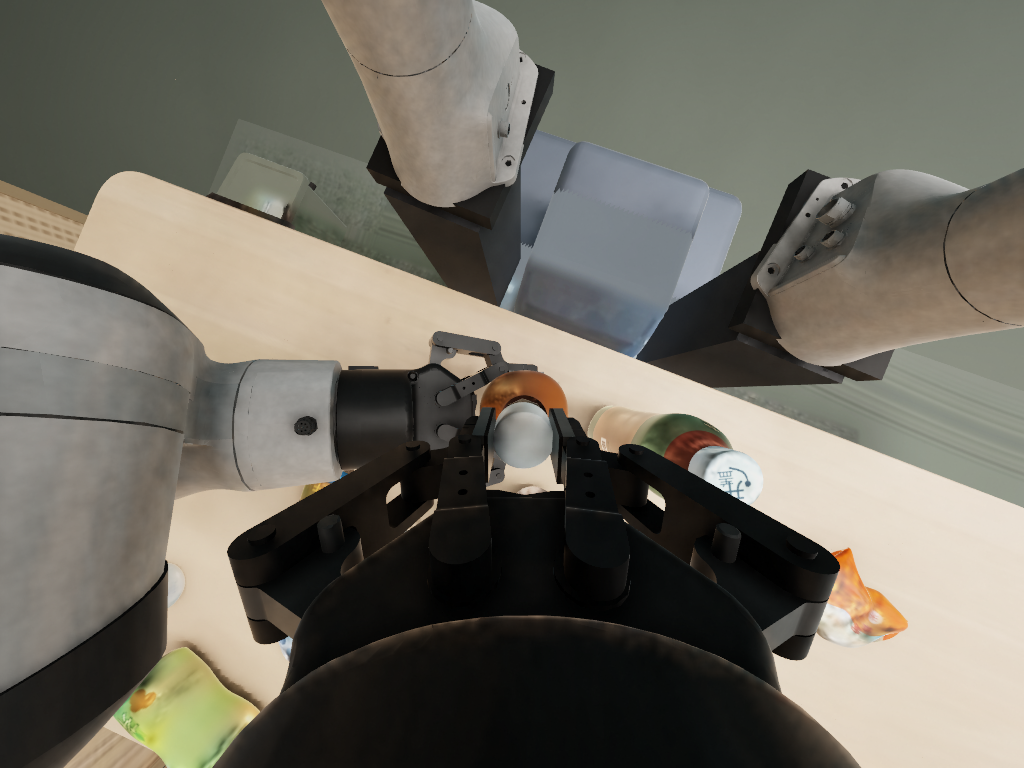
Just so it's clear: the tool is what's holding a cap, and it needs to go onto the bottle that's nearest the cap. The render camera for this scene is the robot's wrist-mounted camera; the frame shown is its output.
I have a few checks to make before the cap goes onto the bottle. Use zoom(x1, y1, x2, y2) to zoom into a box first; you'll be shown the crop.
zoom(470, 370, 570, 470)
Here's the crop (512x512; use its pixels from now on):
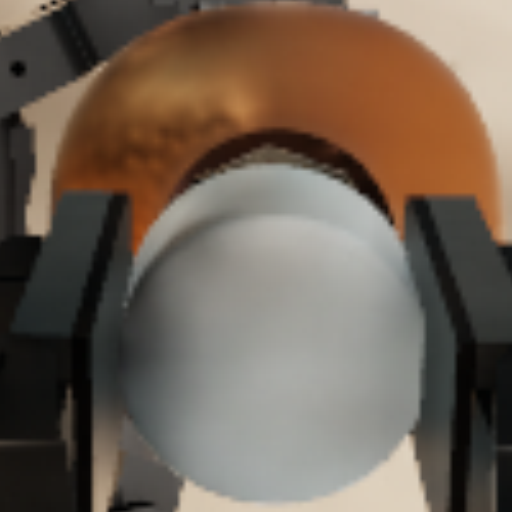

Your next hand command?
Tilt the cap's rear end 16° up in the image, pivoting on its leading end. Move the cap 0.34 cm up in the image. Then push it straight on.
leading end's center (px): (270, 297)
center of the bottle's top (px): (273, 259)
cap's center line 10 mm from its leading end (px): (272, 336)
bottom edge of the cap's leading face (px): (270, 427)
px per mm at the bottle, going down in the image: 9.3

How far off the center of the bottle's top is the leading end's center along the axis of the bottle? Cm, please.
Can't tell exactly when looking along the axis: roughly 0.00 to 1.50 cm. A side view would help.
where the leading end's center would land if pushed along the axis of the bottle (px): (270, 291)
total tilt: 16°
